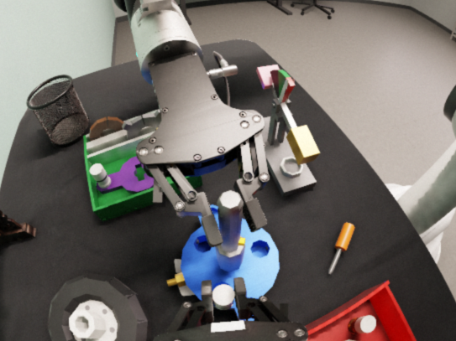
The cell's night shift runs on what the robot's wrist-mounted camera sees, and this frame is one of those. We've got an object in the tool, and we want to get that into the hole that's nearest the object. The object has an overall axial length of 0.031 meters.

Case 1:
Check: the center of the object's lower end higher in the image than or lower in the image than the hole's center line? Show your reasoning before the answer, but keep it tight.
Lower end at (223, 300), hole at (221, 291)
Gap along the axis ≈ 13.0 mm
Pushed straight in, it lands at (224, 302)
Its miss has a component of 11.2 px down in the image
Scale that way ≈ 0.98 px/mm
Offset = 11.2 / 0.98 = 11.4 mm
So: lower
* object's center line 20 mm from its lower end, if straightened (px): (223, 298)
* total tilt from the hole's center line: 3°
